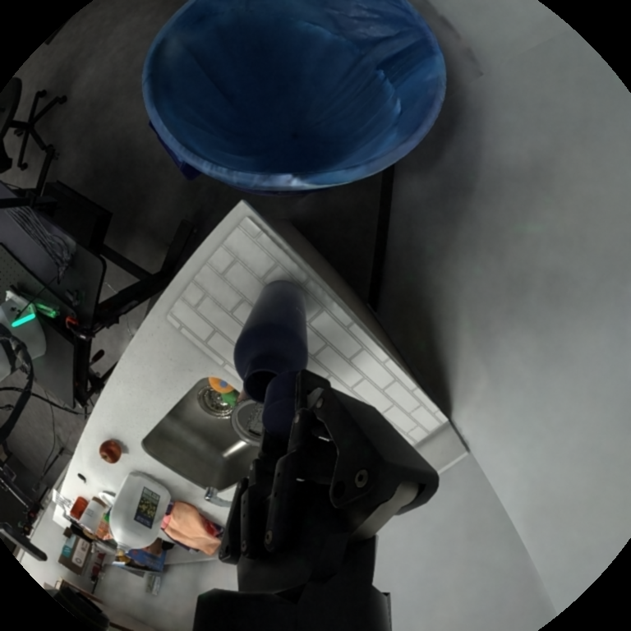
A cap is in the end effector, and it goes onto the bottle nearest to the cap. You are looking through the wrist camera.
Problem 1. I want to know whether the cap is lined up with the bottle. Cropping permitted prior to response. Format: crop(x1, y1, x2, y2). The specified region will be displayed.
crop(200, 270, 370, 440)
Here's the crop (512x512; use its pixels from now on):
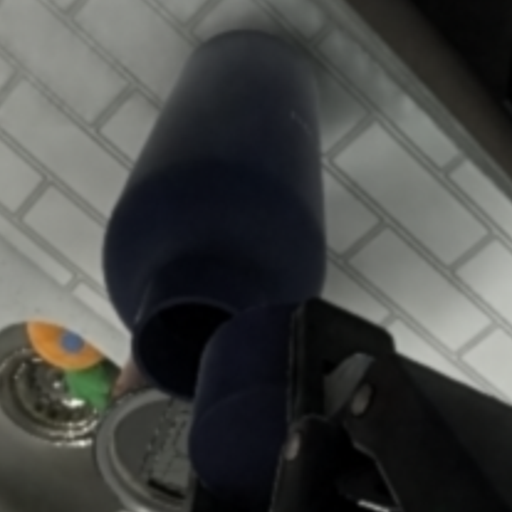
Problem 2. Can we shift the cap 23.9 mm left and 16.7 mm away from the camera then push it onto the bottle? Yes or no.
No. Swing the cap's tail end 3.3 degrees toward the camera, pivoting on its leading end. Then make that move, and slide it straight on.
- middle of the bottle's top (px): [197, 352]
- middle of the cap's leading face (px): [292, 372]
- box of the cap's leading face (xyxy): [201, 300, 384, 435]
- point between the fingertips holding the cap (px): [286, 384]
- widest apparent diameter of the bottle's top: 135 px
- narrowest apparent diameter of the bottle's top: 106 px
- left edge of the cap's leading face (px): [201, 362]
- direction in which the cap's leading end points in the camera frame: [-0.03, -0.42, 0.91]
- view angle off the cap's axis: 41.6 degrees
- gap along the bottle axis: 25.6 mm
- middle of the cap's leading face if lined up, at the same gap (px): [187, 415]
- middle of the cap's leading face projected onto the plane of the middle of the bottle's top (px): [293, 311]
